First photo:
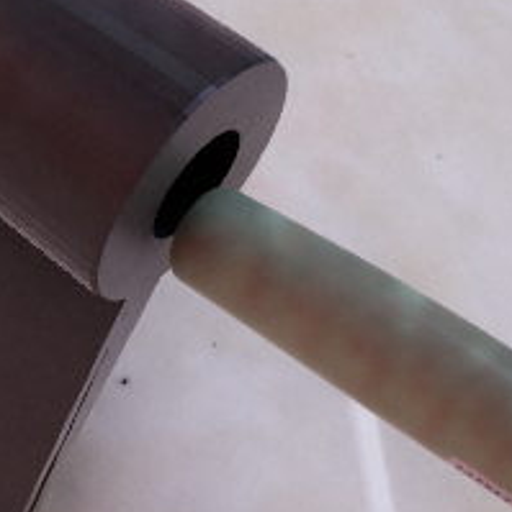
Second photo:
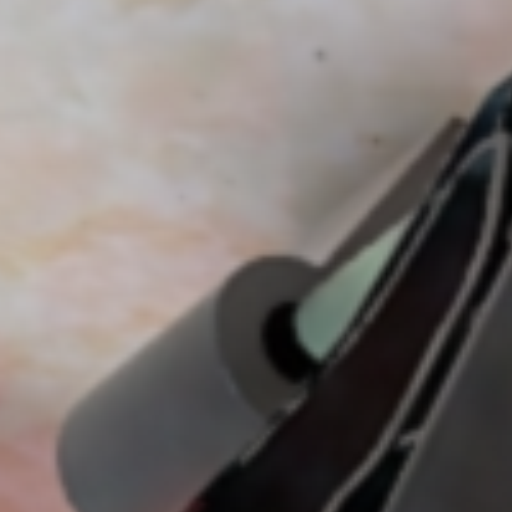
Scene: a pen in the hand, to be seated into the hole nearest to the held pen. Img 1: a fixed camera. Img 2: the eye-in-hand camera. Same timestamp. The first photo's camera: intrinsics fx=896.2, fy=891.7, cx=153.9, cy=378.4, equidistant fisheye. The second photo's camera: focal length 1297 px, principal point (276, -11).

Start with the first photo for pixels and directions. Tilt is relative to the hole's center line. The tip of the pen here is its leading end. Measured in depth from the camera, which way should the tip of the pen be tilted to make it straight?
Toward the camera
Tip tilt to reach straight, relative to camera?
3° toward the camera.
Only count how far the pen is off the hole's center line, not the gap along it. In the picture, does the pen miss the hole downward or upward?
It misses downward in the picture.
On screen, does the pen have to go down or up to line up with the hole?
Up
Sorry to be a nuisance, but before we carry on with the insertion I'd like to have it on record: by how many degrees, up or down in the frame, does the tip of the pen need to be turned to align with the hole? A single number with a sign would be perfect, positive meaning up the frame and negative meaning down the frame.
+6°
